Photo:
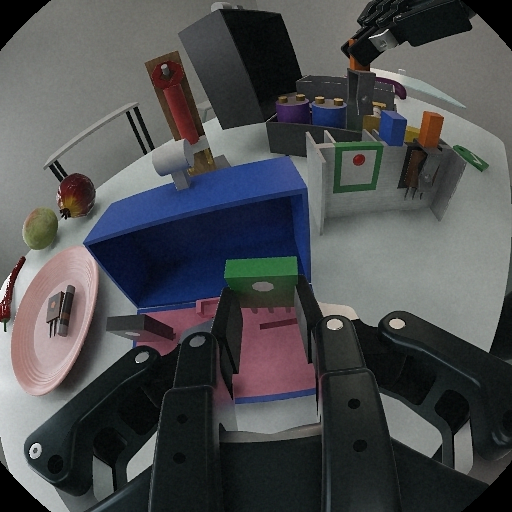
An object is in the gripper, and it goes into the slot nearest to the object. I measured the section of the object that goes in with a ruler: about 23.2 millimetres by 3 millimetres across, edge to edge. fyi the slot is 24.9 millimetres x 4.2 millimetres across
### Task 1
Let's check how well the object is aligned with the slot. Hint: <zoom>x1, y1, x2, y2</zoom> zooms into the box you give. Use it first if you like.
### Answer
<zoom>220, 240, 340, 360</zoom>
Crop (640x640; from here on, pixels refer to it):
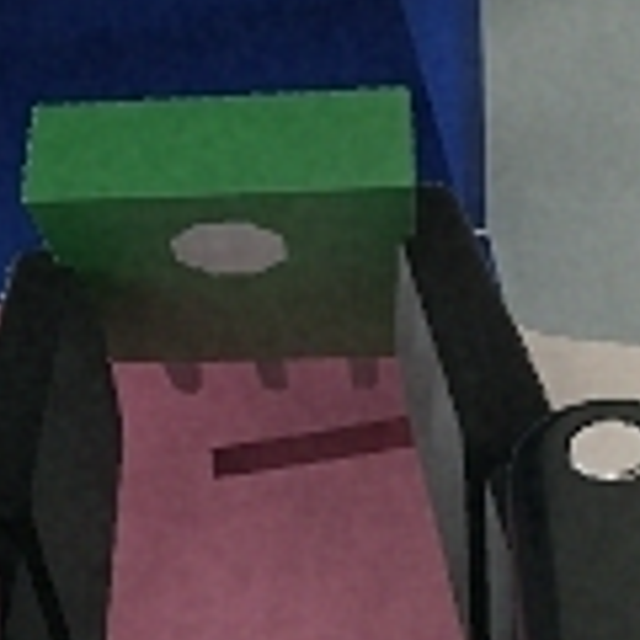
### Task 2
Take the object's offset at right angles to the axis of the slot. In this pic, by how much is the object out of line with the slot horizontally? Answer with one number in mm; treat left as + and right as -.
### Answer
+2.3 mm
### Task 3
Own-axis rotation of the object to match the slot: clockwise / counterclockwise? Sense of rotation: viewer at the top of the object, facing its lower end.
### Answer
Counterclockwise
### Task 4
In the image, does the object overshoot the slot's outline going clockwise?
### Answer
Yes.
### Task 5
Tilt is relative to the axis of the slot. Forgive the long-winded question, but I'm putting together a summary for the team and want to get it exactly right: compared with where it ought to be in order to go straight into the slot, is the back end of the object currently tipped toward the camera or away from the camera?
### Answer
Toward
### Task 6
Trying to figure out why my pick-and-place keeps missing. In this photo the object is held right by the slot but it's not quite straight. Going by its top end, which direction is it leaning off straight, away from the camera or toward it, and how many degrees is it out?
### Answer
Toward the camera, 1.8°
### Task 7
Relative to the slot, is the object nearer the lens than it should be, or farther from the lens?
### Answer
Farther
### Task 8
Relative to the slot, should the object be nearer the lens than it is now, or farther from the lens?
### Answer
Nearer
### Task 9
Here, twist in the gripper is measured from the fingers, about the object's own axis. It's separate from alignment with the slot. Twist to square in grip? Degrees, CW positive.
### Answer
-7.4°
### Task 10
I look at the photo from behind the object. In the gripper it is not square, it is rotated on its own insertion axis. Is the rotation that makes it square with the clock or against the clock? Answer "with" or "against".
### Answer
against
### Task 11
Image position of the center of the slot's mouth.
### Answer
(315, 447)
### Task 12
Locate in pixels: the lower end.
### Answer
(278, 388)
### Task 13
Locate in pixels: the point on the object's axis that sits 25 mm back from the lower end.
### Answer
(256, 300)
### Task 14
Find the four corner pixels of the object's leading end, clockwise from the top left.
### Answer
(186, 382), (372, 378), (373, 393), (185, 397)
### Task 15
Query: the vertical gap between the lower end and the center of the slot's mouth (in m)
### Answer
0.0068
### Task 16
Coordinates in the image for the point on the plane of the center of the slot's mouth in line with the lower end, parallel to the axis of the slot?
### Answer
(285, 409)
